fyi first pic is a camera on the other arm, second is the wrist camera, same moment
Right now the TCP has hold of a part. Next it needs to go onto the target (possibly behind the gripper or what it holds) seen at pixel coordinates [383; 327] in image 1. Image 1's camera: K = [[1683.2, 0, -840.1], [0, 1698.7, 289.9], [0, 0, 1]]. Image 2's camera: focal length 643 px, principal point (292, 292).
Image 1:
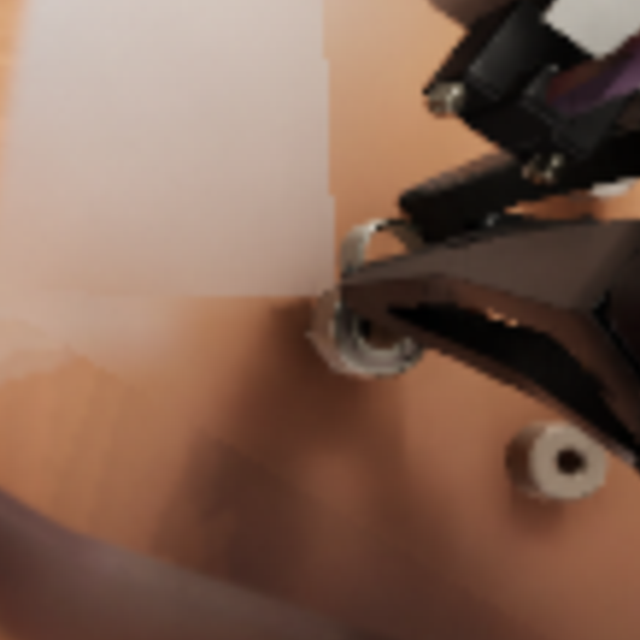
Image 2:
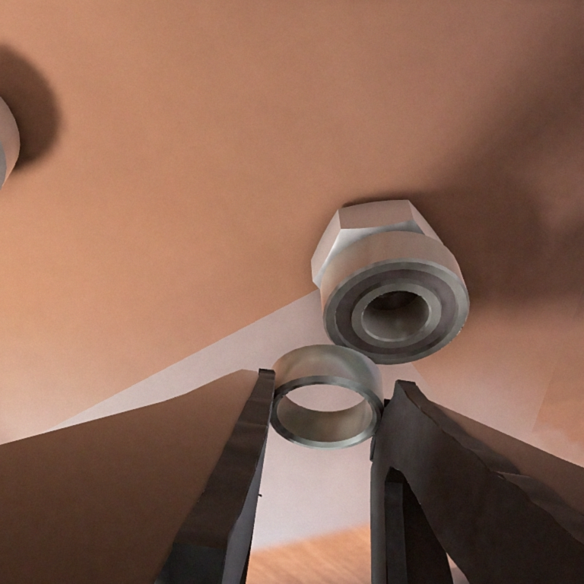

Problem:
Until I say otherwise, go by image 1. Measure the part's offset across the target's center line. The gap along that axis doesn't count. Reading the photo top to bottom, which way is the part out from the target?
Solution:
Toward the top

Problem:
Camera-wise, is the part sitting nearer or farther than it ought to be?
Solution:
nearer

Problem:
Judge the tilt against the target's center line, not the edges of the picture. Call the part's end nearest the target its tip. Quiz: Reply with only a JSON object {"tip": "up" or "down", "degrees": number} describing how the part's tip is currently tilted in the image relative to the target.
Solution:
{"tip": "down", "degrees": 4}

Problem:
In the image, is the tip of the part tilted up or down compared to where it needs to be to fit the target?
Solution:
down
